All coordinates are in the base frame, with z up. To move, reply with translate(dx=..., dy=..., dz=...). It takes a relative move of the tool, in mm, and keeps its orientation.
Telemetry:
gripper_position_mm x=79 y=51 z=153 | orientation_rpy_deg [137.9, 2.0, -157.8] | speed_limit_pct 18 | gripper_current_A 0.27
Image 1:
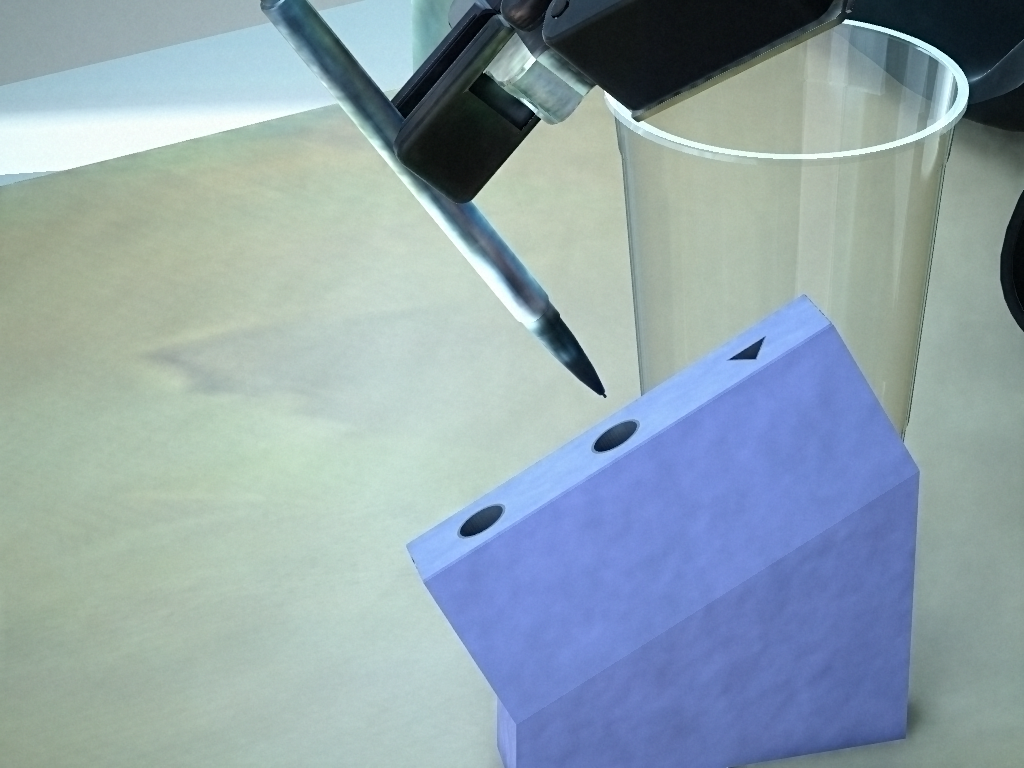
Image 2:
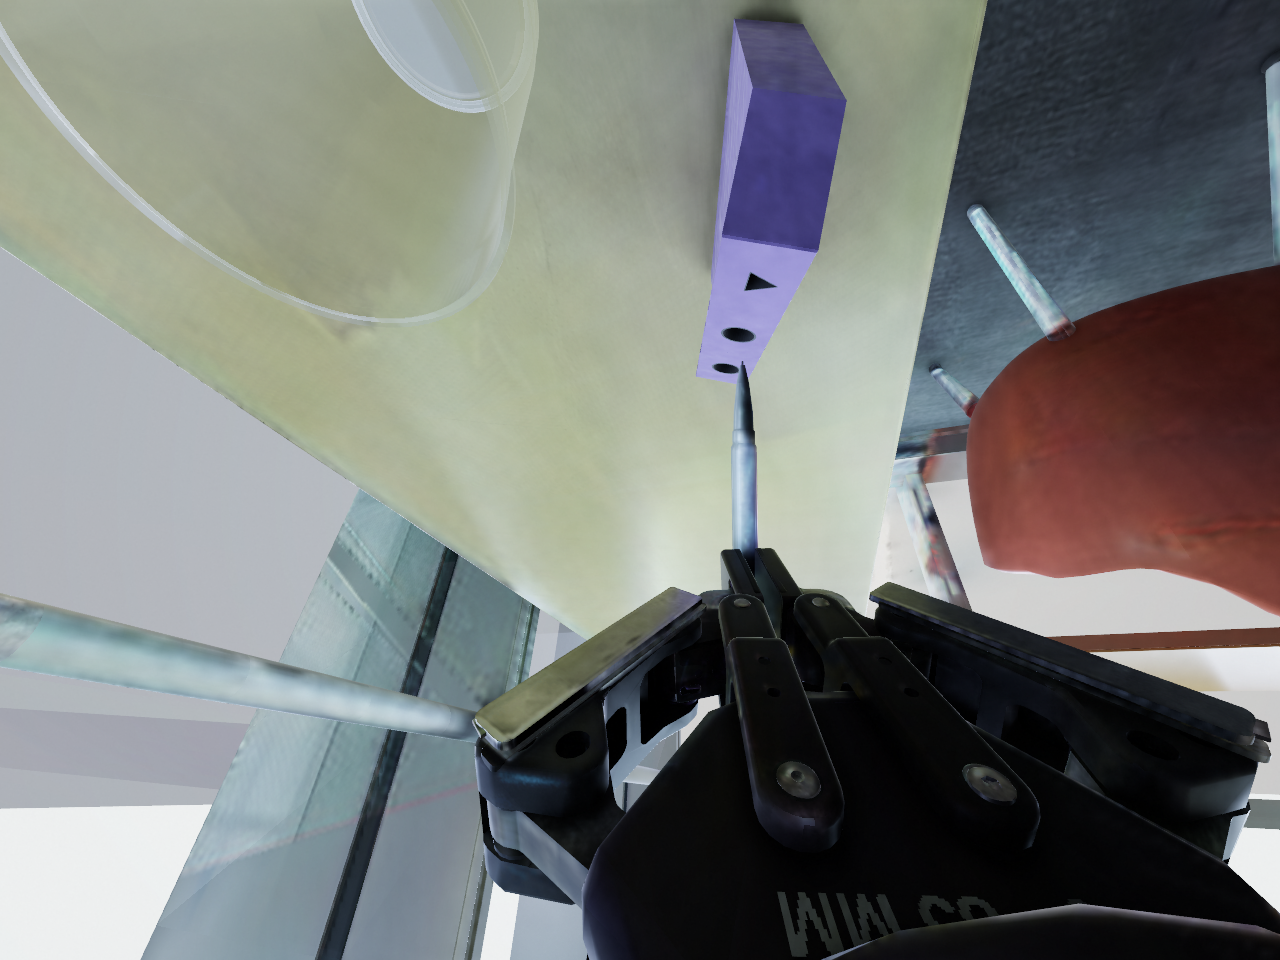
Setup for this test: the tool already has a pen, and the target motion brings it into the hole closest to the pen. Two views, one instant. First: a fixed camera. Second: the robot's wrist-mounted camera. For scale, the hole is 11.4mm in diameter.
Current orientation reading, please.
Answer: [137.9, 2.0, -157.8]
